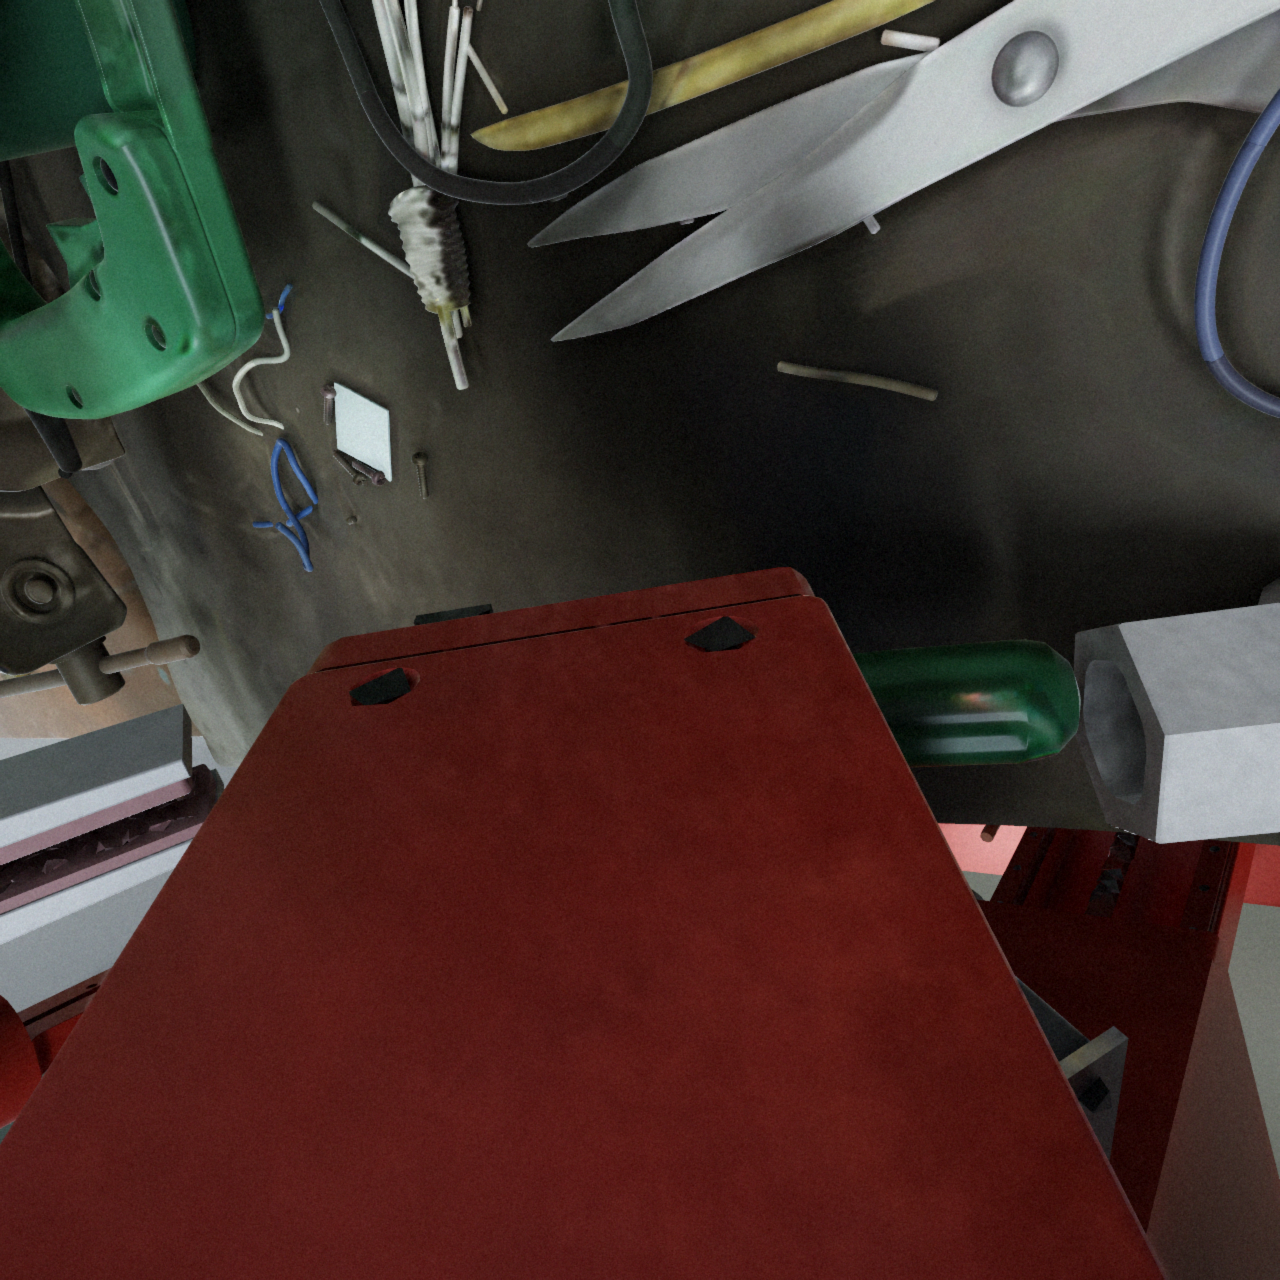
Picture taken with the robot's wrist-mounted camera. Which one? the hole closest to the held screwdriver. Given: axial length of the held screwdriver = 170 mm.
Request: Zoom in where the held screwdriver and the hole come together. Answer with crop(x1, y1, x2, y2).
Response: crop(920, 540, 1260, 880)
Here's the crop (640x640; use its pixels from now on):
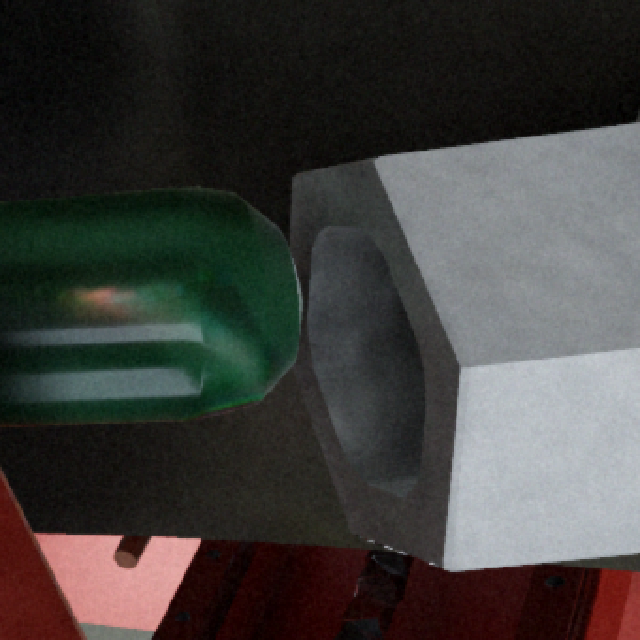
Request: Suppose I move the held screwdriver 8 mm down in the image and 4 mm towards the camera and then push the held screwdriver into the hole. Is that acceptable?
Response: No. Swing the held screwdriver's tail end 4° down in the image and 5° towards the camera, pivoting on its leading end. Then make that move, and slide it straight in.
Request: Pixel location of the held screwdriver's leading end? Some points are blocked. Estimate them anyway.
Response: [295, 295]
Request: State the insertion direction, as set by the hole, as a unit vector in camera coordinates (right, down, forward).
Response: [0.98, -0.13, -0.13]
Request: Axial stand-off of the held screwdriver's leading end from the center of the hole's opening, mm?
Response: 4 mm
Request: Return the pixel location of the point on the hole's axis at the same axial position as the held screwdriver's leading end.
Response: [320, 362]
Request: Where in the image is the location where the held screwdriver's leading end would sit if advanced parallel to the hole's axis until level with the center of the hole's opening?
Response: [335, 290]
